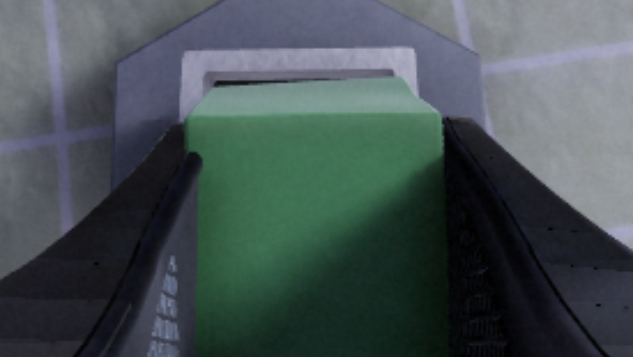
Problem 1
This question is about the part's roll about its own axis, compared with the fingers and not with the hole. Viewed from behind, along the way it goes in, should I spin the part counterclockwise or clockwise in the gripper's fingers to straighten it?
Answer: clockwise

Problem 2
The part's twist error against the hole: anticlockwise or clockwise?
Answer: The twist error is anticlockwise.

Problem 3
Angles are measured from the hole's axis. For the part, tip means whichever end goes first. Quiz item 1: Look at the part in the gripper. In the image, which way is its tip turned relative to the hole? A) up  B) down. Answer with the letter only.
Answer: A

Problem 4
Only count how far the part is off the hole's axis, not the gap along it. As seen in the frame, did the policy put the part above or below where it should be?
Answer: Below

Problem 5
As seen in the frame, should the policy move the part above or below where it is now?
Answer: Above

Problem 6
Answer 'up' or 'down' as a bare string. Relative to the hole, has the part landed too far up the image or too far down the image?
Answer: down

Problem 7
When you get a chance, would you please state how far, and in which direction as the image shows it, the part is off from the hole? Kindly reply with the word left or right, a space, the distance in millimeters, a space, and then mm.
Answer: right 1.7 mm

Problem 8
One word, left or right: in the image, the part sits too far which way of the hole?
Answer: right
